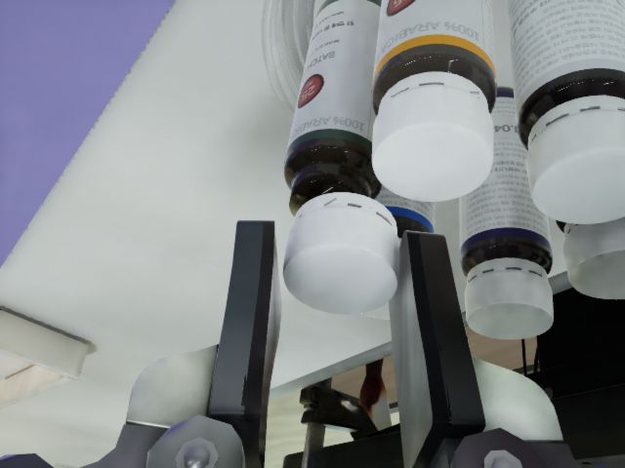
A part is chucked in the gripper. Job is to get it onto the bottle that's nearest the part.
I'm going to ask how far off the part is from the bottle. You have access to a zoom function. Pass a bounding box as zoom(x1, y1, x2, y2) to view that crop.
zoom(210, 50, 470, 310)
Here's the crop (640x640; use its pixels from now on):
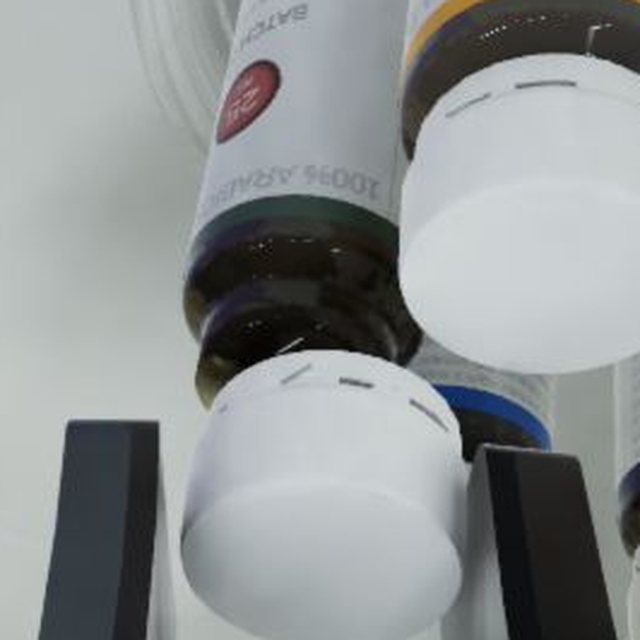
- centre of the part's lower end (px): (332, 440)
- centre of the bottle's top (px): (292, 393)
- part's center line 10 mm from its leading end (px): (323, 537)
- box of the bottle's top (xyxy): [194, 330, 390, 449]
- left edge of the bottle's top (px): (193, 380)
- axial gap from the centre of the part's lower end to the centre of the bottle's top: 12.5 mm
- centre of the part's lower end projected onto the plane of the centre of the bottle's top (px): (347, 321)
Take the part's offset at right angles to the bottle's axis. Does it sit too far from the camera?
No.
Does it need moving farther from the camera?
Yes.
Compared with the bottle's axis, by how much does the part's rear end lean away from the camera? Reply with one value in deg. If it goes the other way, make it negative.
-8
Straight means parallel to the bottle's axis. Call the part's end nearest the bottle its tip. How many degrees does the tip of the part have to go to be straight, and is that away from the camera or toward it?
8°, toward the camera
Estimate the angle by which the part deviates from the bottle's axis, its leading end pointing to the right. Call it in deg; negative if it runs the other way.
-1
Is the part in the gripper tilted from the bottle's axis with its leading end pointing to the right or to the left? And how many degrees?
1° left
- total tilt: 8°
